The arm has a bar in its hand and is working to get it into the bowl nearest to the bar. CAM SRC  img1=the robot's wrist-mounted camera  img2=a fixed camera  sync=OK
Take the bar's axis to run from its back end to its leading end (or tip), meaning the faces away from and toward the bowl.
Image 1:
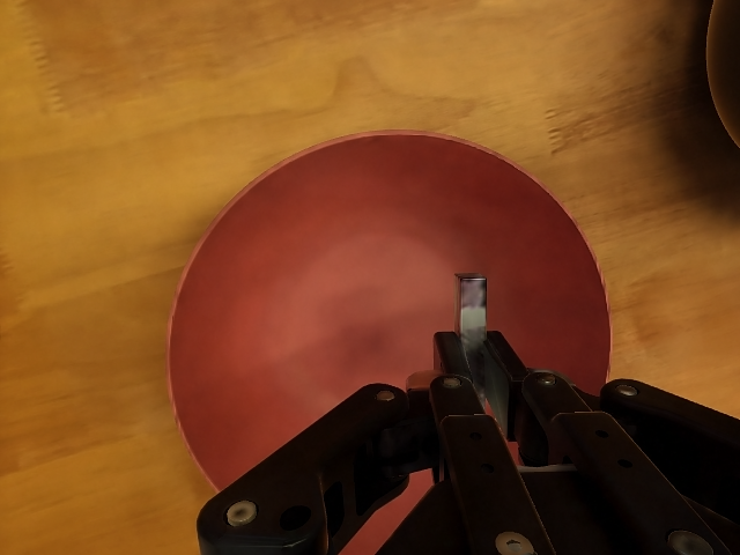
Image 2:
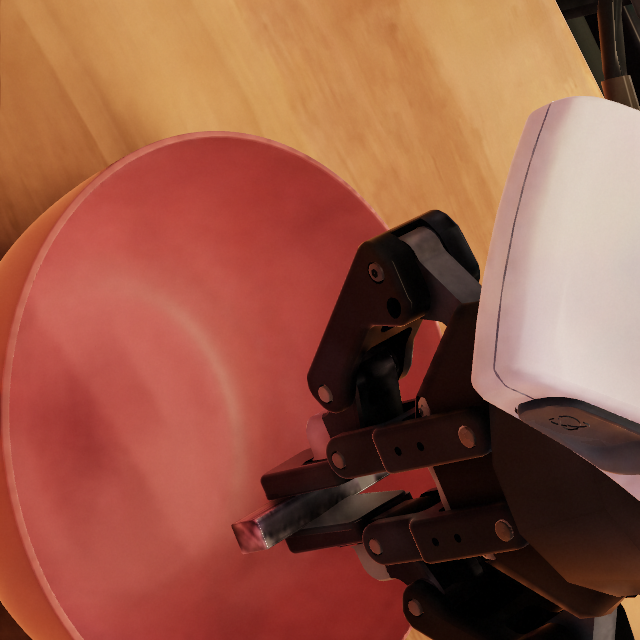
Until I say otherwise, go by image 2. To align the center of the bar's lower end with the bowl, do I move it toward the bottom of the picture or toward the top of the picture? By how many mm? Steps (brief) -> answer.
Leading end at (302, 499), bowl at (252, 428)
Gap along the axis ≈ 3.2 mm
Pushed straight in, it lands at (295, 499)
Its miss has a component of 75.3 px toward the bottom of the picture
Scale that way ≈ 3.52 px/mm
Offset = 75.3 / 3.52 = 21.4 mm
So: up, 21.4 mm
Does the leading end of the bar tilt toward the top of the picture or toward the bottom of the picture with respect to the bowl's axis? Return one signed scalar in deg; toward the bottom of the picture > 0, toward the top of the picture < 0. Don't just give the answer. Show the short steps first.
Leading end at (302, 499)
10 mm back along its center line: (326, 495)
If it were straight, that would be at (326, 497)
The difference has a component of 2.5 px toward the top of the picture
At about 3.56 px/mm, that's 2.5 / 3.56 = 0.7 mm
Its back end leans asin(0.7 / 10) = 4° that way, so its leading end points toward the bottom of the picture
So: 4
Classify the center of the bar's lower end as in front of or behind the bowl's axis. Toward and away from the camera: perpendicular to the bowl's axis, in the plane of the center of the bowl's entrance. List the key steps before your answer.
Image 2: leading end at (302, 499), bowl at (252, 428)
Image 1: leading end at (466, 348), bowl at (399, 365)
Let g be the gap along the axis, d the offset away from image 2's camera, and s the offset downward in image 2
s ≈ 21.4 mm
In image 2 it looks 11.9 mm out along the axis: 0.66 g + 0.75 d - 0.02 s = 11.9
In image 1 it looks 4.4 mm out along the axis: 0.38 g - 0.71 d + 0.6 s = 4.4
Solving: g = 3.2 mm, d = 13.6 mm
So: behind
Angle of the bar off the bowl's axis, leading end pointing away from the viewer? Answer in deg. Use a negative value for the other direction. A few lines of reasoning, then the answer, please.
Leading end at (302, 499)
10 mm back along its center line: (326, 495)
If it were straight, that would be at (326, 497)
The difference has a component of 0.3 px toward the viewer
At about 2.58 px/mm, that's 0.3 / 2.58 = 0.1 mm
Its back end leans asin(0.1 / 10) = 1° that way, so its leading end points away from the viewer
So: 1
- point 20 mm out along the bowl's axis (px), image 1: (409, 386)
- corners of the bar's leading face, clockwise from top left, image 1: (453, 273), (478, 272), (478, 419), (454, 420)
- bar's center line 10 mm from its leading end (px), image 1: (472, 357)
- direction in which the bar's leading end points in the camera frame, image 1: [-0.02, -0.15, 0.99]
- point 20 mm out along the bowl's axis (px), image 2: (300, 422)
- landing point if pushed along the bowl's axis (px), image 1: (463, 345)
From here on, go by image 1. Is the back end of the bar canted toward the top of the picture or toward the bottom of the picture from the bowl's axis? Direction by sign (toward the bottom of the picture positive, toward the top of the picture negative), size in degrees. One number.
-1
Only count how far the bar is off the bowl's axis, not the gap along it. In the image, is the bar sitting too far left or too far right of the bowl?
Right
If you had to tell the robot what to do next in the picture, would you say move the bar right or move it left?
I'd say move it left.
